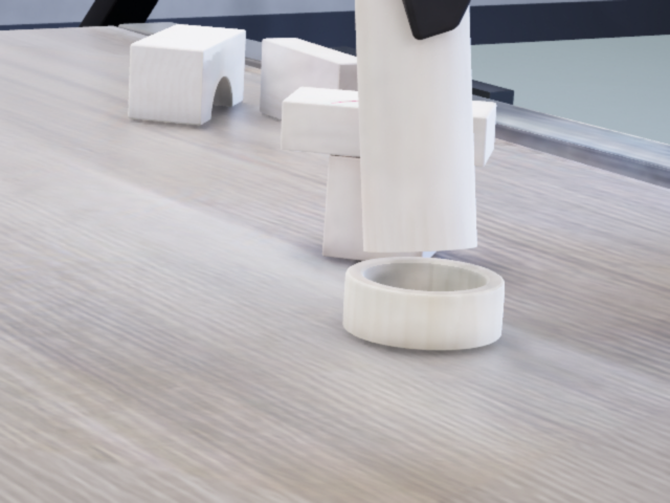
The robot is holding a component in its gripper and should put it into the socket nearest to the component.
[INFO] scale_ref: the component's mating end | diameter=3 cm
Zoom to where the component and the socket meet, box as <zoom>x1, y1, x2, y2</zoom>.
<zoom>210, 0, 570, 360</zoom>
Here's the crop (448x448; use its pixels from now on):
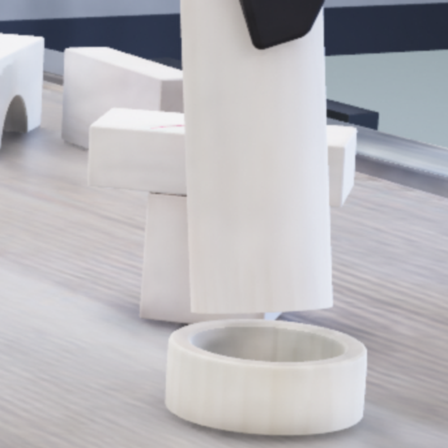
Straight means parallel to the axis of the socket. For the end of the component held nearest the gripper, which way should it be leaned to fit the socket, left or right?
right
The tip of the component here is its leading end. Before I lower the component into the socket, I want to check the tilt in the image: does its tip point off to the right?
Yes
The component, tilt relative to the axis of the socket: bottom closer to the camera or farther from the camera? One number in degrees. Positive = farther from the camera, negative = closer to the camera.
-10
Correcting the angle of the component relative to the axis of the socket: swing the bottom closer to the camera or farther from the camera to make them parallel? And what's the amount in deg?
Farther, 10°
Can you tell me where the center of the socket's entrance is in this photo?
(268, 341)
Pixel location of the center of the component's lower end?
(261, 309)
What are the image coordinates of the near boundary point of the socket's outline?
(267, 360)
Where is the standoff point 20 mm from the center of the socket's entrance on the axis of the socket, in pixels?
(274, 249)
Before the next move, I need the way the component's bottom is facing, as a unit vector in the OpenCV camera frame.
[0.04, 1.00, 0.05]
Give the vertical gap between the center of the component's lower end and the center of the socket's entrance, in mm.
7 mm
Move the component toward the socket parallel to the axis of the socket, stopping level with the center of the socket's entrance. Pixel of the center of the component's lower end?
(259, 341)
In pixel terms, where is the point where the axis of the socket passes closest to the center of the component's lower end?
(270, 309)
